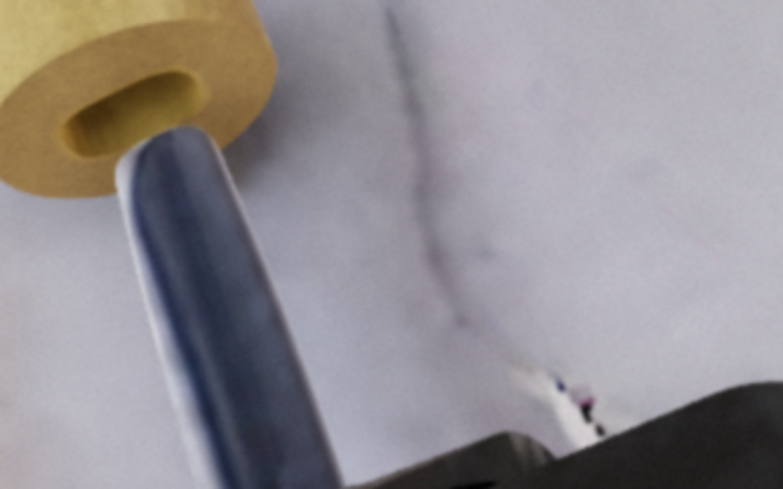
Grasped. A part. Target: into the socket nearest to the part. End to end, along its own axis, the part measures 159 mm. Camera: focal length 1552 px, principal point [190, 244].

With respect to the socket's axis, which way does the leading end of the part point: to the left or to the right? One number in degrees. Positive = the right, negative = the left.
1.5

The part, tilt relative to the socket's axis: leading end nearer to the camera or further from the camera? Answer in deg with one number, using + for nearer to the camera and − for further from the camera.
-11.1

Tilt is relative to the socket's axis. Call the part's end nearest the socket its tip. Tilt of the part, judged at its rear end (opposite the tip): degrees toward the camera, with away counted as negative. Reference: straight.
11.1°

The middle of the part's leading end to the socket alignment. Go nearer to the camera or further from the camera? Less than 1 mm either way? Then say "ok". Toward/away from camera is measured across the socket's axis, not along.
further

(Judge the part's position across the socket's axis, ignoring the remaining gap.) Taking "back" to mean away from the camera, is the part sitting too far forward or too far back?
too far forward

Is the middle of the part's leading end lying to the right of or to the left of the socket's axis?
right

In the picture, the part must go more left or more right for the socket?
More left

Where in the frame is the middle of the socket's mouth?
[132, 115]

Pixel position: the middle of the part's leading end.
[160, 143]

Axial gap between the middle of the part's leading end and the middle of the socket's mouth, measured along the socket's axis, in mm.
6.3 mm

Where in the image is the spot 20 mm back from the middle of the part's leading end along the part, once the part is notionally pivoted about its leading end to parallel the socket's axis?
[213, 291]

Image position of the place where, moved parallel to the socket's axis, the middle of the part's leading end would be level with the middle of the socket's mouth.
[144, 100]
